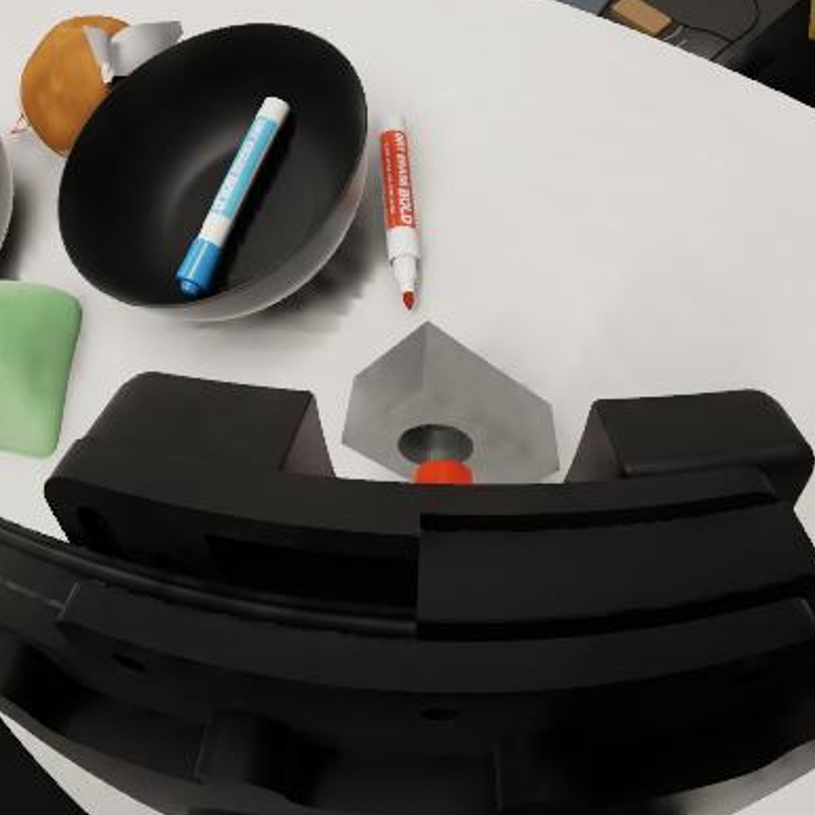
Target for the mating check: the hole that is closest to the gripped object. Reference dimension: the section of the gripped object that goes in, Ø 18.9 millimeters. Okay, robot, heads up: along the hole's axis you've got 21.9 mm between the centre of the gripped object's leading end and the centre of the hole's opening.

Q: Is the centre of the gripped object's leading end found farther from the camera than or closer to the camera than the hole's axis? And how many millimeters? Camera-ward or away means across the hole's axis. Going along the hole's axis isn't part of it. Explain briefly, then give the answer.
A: Leading end at [444, 475], hole at [435, 447]
Gap along the axis ≈ 21.9 mm
Pushed straight in, it lands at [446, 417]
Its miss has a component of 30.0 px closer to the camera
Scale that way ≈ 1.85 px/mm
Offset = 30.0 / 1.85 = 16.2 mm
So: Closer, 16.2 mm
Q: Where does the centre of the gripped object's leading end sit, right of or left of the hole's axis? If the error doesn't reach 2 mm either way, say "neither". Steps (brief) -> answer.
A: Leading end at [444, 475], hole at [435, 447]
Gap along the axis ≈ 21.9 mm
Pushed straight in, it lands at [446, 417]
Its miss has a component of 9.5 px right
Scale that way ≈ 3.15 px/mm
Offset = 9.5 / 3.15 = 3.0 mm
So: Right
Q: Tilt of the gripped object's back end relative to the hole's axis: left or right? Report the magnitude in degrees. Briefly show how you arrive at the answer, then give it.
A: Leading end at [444, 475]
10 mm back along its center line: [443, 505]
If it were straight, that would be at [443, 505]
The difference has a component of 0.0 px left
At about 3.7 px/mm, that's 0.0 / 3.7 = 0.0 mm
Its back end leans asin(0.0 / 10) = 0° that way
So: 0 degrees
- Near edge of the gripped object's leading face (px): [445, 459]
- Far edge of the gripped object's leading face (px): [443, 490]
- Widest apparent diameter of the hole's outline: 76 px
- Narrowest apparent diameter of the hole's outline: 43 px
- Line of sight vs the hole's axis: 54 degrees
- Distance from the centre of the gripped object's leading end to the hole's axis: 16.5 mm
